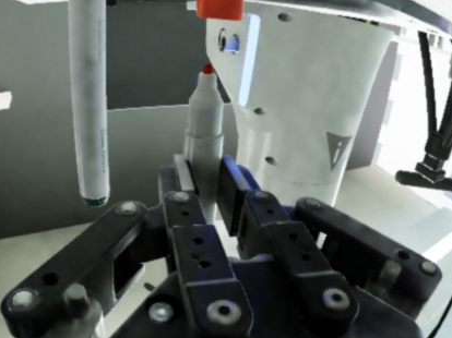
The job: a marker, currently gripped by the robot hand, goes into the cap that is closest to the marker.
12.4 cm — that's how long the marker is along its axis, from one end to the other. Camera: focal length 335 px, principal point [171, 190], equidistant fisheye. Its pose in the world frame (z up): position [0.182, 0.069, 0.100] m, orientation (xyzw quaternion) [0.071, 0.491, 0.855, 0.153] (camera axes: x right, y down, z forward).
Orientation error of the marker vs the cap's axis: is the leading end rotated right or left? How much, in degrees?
0°
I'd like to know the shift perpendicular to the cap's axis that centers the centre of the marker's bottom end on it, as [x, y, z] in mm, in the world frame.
[-4.3, -2.2, 0.0]
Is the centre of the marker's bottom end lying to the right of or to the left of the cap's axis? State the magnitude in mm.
Left, 3.7 mm
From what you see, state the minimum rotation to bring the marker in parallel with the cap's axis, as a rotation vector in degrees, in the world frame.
[2, 0, 0]
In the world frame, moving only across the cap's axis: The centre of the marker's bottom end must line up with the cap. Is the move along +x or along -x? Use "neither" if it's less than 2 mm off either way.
-x
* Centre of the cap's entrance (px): [220, 18]
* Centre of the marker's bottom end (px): [208, 64]
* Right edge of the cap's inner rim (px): [239, 20]
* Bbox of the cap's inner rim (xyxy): [201, 17, 239, 20]
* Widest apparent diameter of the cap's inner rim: 38 px
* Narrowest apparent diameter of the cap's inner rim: 1 px
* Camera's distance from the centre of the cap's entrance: 13.5 cm
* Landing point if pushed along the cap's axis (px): [211, 18]
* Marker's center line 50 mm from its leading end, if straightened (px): [200, 172]
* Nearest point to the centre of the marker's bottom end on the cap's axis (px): [217, 66]
